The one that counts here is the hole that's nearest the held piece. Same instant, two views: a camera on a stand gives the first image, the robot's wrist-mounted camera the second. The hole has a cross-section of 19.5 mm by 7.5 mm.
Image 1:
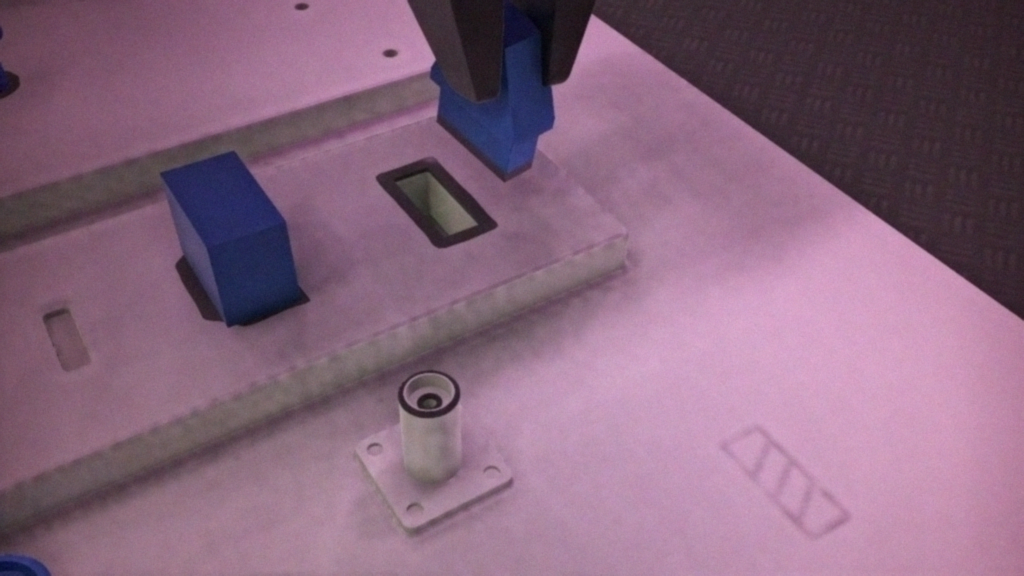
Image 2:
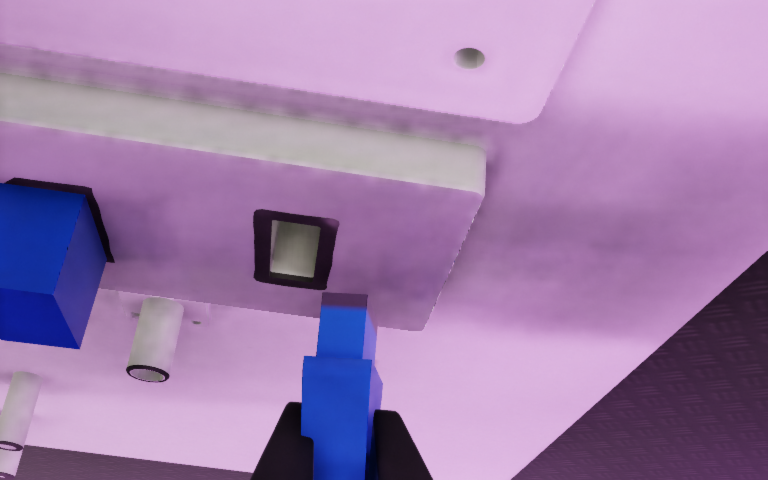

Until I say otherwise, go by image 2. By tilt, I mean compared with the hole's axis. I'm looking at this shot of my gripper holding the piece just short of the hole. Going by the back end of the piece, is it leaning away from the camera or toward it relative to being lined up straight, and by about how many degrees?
Away from the camera, 11°
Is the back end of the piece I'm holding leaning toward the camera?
No.
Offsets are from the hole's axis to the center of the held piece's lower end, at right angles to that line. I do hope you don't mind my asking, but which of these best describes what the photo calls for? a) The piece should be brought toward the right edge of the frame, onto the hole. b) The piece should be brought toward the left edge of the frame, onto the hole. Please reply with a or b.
b
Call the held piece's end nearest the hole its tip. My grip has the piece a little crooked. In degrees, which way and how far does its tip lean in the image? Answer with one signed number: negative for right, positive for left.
2°
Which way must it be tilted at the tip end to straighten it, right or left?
right
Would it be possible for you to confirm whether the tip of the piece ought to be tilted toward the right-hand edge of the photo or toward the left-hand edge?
It ought to be tilted toward the right-hand edge.
